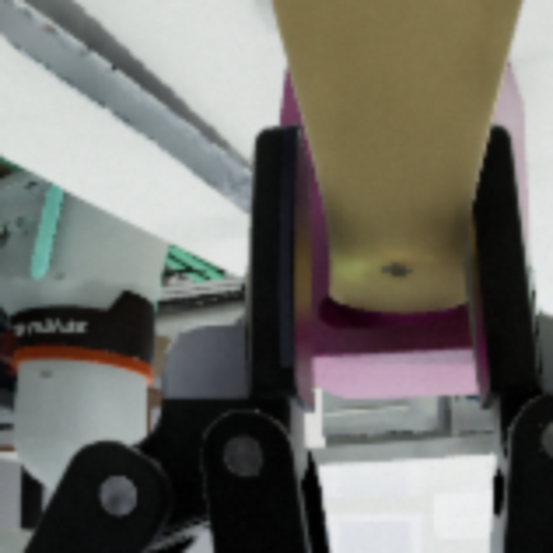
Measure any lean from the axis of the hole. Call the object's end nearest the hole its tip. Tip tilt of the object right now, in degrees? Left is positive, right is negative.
+17.7°
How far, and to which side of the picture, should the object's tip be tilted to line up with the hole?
17.7° to the right
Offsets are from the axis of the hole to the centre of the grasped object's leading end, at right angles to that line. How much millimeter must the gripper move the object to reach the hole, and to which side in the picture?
4 mm to the left
